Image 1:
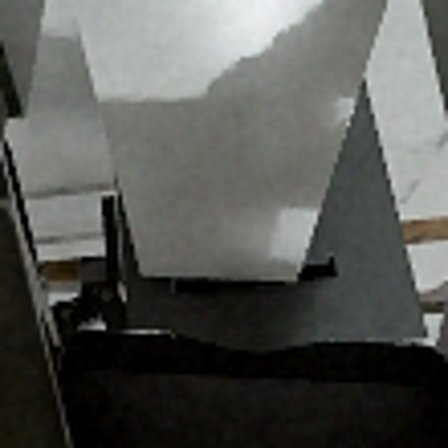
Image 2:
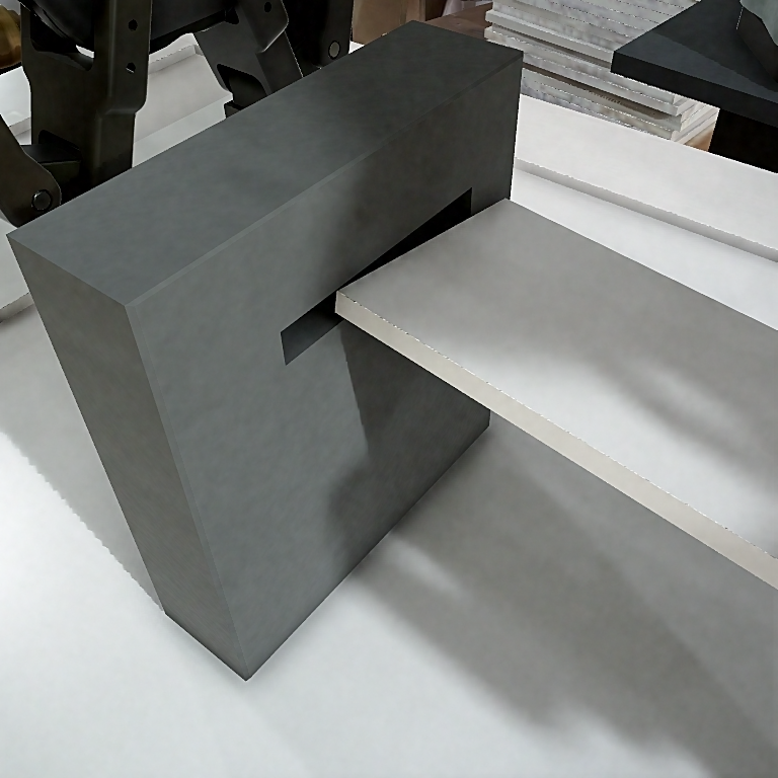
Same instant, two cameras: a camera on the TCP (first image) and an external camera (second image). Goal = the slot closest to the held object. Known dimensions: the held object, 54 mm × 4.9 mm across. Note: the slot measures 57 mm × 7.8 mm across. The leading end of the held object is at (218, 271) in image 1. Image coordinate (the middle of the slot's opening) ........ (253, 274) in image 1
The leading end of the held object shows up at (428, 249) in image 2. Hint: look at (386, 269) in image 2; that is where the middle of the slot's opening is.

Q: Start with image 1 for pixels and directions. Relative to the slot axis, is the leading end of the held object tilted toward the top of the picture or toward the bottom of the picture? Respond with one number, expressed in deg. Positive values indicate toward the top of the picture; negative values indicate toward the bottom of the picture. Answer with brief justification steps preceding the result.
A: Leading end at (218, 271)
50 mm back along its center line: (219, 229)
If it were straight, that would be at (215, 241)
The difference has a component of 12.1 px toward the top of the picture
At about 3.38 px/mm, that's 12.1 / 3.38 = 3.6 mm
Its rear end leans asin(3.6 / 50) = 4° that way, so its leading end points toward the bottom of the picture
=> -4
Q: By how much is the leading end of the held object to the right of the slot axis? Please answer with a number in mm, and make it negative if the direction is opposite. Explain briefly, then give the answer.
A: Leading end at (218, 271), slot at (253, 274)
Gap along the axis ≈ 1.0 mm
Pushed straight in, it lands at (218, 272)
Its miss has a component of 34.7 px left
Scale that way ≈ 2.87 px/mm
Offset = 34.7 / 2.87 = 12.1 mm
=> -12.1
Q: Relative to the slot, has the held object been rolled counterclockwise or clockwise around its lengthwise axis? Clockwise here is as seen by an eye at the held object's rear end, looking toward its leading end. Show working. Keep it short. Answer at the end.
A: Across its leading end, its midline runs from (141, 268) to (296, 274)
Matched to the slot, that would run from (142, 279) to (295, 264)
So it's rolled about 8° clockwise
=> Clockwise
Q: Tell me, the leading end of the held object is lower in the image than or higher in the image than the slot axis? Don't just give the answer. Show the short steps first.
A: Leading end at (218, 271), slot at (253, 274)
Gap along the axis ≈ 1.0 mm
Pushed straight in, it lands at (218, 272)
Its miss has a component of 2.8 px toward the top of the picture
Scale that way ≈ 2.98 px/mm
Offset = 2.8 / 2.98 = 0.9 mm
=> Higher
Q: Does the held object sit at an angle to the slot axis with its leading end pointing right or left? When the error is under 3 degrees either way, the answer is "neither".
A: neither
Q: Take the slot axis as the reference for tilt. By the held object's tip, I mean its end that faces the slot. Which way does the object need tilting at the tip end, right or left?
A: Right
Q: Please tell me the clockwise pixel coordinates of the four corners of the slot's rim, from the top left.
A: (171, 271), (332, 253), (337, 277), (173, 294)
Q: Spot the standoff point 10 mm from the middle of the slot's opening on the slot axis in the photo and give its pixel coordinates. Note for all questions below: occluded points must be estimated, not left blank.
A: (253, 269)
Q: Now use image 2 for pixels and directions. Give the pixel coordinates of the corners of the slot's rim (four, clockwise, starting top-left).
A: (280, 332), (472, 187), (470, 219), (285, 365)
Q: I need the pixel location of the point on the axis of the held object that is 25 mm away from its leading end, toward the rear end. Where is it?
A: (531, 306)
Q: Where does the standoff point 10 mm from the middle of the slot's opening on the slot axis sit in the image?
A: (428, 288)
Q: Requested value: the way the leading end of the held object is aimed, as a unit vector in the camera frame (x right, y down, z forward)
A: [-0.76, -0.50, 0.42]
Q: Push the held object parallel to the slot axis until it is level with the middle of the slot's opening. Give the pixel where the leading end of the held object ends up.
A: (423, 248)
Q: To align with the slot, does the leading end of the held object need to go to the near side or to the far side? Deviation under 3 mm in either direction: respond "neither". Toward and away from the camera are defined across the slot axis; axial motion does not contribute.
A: Near side
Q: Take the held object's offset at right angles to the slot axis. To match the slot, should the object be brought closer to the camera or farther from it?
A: Closer
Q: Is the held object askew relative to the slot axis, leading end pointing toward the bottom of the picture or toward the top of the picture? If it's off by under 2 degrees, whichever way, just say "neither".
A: Up
